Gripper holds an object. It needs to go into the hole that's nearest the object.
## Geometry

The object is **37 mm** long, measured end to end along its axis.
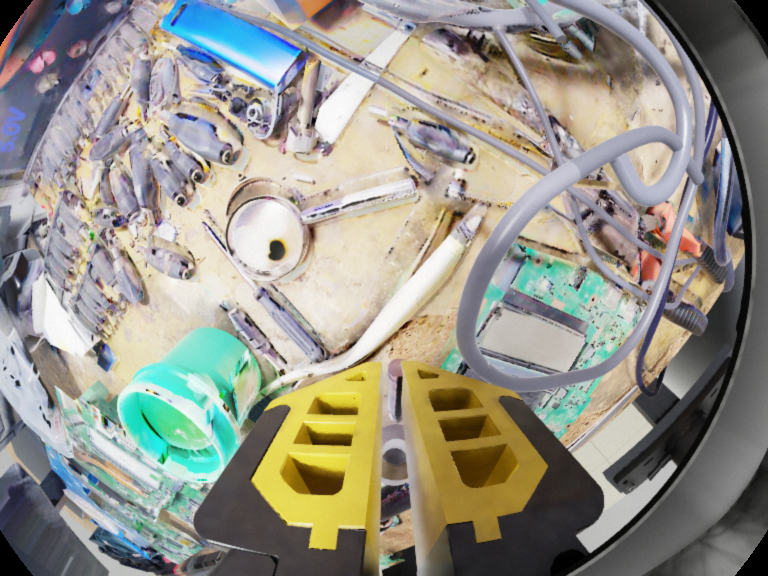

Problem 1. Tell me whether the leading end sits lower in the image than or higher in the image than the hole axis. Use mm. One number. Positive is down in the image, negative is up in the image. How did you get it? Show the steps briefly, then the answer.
Leading end at (397, 421), hole at (396, 451)
Gap along the axis ≈ 15.4 mm
Pushed straight in, it lands at (395, 431)
Its miss has a component of 20.6 px up in the image
Scale that way ≈ 2.22 px/mm
Offset = 20.6 / 2.22 = 9.3 mm
Answer: -9.3

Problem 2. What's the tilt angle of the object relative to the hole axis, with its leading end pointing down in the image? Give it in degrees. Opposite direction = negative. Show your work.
Leading end at (397, 421)
30 mm back along its center line: (398, 379)
If it were straight, that would be at (400, 395)
The difference has a component of 16.0 px up in the image
At about 2.99 px/mm, that's 16.0 / 2.99 = 5.4 mm
Its rear end leans asin(5.4 / 30) = 10° that way, so its leading end points down in the image
Answer: 10
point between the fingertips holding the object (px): (391, 373)
